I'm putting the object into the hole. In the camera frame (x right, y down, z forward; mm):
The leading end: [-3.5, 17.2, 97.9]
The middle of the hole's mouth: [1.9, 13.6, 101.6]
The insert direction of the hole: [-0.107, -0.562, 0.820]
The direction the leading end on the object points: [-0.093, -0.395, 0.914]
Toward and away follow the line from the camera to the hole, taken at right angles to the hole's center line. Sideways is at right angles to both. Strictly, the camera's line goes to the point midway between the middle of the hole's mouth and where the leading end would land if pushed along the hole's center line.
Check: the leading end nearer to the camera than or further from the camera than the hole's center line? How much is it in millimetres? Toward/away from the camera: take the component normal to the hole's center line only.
0.2 mm further
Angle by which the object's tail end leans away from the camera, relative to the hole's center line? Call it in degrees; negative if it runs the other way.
-11
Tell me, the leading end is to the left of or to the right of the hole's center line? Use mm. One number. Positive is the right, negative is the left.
-6.0
